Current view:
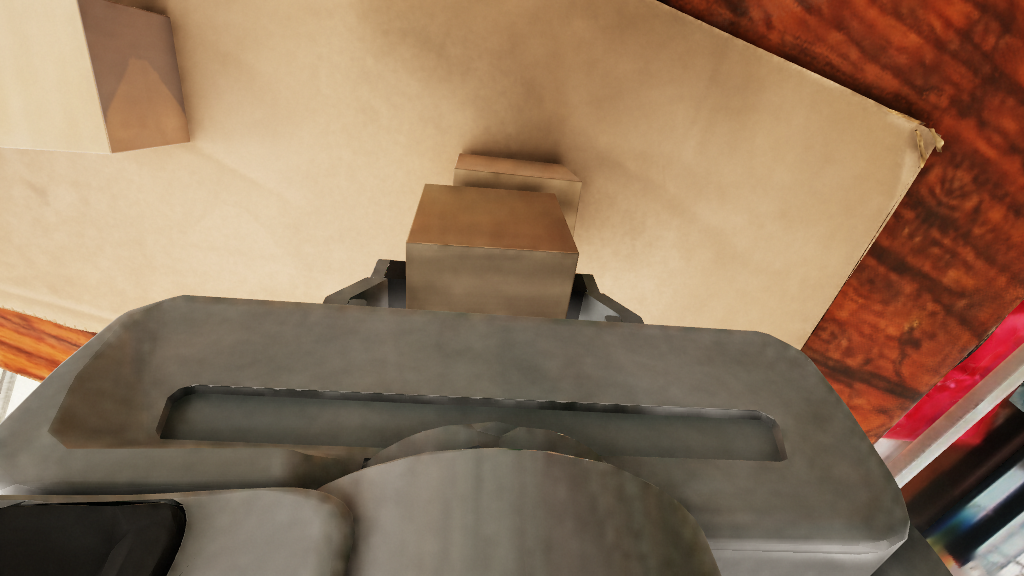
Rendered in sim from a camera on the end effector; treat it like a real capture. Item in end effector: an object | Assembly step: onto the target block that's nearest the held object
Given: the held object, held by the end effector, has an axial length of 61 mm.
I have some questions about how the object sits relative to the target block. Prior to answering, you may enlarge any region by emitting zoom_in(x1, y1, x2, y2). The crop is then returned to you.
zoom_in(360, 70, 700, 410)
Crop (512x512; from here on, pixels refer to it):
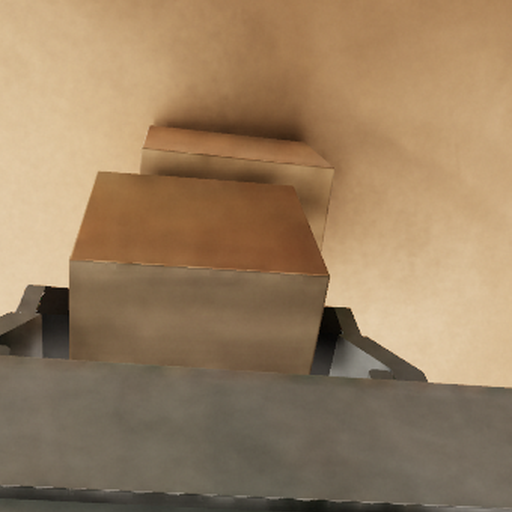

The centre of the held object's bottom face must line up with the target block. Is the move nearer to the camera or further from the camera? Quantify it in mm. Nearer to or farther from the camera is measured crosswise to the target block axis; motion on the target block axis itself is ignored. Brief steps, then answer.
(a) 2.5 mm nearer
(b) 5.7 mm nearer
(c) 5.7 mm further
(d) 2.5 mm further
Leading end at [188, 267], target block at [229, 249]
Gap along the axis ≈ 5.5 mm
Pushed straight on, it lands at [188, 262]
Its miss has a component of 7.6 px further from the camera
Scale that way ≈ 3.0 px/mm
Offset = 7.6 / 3.0 = 2.5 mm
So: a

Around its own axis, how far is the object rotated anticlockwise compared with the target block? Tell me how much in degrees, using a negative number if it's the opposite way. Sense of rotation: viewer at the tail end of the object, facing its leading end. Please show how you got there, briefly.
Across its leading end, its midline runs from [95, 260] to [279, 274]
Matched to the target block, that would run from [95, 259] to [279, 275]
So it's rolled about 1° anticlockwise
So: 1

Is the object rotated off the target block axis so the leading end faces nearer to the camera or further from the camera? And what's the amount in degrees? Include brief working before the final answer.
If it were straight, the object would be seen about 17° from end-on
It's seen about 26° from end-on
Its tail end leans 26 - 17 = 9° further from the camera, so its leading end points nearer to the camera
So: Nearer, 9°
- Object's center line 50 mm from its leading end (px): [191, 354]
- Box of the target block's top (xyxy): [128, 146, 336, 341]
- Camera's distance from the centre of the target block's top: 22.9 cm
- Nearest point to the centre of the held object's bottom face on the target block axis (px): [230, 254]
